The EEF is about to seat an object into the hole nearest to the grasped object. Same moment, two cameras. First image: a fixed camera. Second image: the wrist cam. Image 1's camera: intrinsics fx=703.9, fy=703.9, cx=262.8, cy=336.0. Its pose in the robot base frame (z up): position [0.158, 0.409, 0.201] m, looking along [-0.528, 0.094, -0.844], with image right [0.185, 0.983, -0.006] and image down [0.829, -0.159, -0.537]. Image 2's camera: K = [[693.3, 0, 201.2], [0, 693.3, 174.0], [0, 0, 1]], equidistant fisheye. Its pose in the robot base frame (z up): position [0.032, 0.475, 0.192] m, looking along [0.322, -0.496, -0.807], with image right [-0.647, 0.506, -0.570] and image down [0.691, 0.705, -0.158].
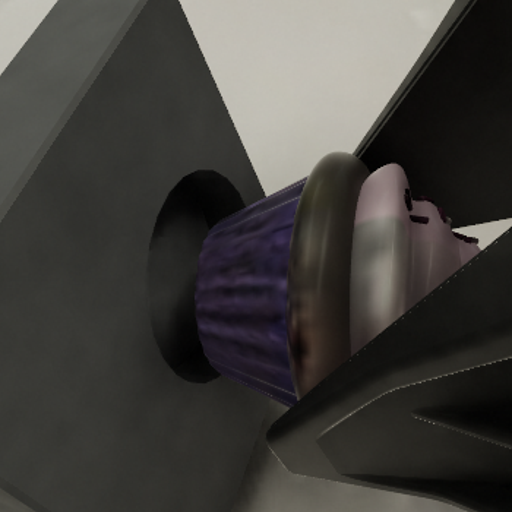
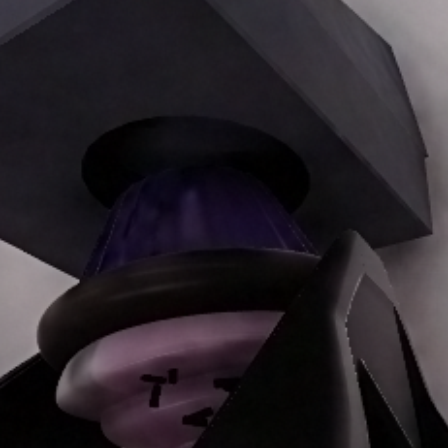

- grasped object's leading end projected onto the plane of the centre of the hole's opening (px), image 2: (192, 194)
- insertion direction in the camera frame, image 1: [-0.89, -0.08, 0.44]
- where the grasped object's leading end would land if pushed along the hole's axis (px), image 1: (209, 297)
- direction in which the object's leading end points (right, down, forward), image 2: [-0.11, -0.84, 0.53]
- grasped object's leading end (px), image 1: (220, 298)
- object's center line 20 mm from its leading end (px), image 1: (321, 297)
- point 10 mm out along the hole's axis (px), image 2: (190, 233)
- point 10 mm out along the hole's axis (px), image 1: (255, 280)
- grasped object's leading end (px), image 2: (191, 205)
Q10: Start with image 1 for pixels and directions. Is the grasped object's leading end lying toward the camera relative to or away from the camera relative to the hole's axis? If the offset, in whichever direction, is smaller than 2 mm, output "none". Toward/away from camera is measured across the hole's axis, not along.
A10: none
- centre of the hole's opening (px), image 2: (194, 183)
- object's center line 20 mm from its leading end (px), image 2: (203, 306)
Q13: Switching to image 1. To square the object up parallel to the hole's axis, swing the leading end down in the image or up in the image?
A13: up
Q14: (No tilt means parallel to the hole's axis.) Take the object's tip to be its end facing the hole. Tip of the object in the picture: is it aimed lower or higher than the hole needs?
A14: lower
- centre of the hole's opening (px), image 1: (209, 278)
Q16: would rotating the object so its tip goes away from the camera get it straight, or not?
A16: yes
